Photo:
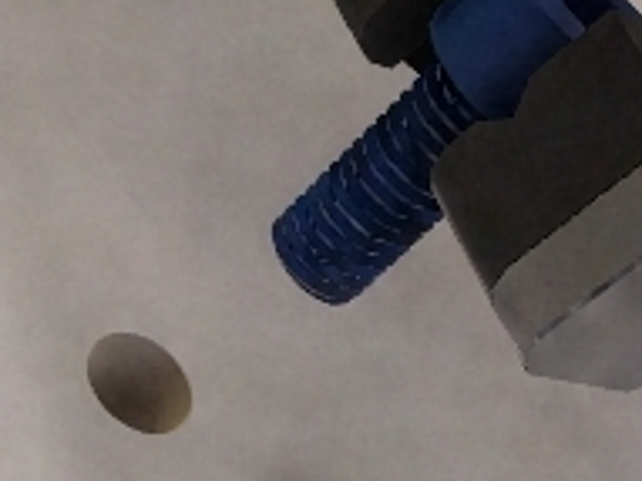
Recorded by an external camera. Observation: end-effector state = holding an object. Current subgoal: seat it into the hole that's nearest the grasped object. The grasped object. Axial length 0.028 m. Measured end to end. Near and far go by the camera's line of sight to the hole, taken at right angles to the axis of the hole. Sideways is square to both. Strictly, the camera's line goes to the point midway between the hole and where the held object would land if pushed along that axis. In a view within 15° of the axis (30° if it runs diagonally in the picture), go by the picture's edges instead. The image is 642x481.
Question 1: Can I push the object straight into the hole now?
Not yet. Tilt the object's tail end 4.3 deg left and 8.6 deg closer to the camera, pivoting on its lower end. Move the object 3.5 mm left and 6.3 mm closer to the camera. Then guide it straight in.
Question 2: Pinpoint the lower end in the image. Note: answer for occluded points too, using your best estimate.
(311,262)
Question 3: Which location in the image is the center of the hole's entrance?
(140,381)
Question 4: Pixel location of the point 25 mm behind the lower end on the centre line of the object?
(555,40)
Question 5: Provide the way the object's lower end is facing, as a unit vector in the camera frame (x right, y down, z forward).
[-0.54, 0.58, 0.61]
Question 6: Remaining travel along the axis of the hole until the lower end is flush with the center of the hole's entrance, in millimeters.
14.9 mm
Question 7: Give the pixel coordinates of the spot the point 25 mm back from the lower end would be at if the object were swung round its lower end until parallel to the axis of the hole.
(517,40)
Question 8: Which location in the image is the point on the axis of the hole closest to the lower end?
(237,272)
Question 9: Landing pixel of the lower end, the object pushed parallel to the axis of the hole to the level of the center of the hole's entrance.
(211,369)
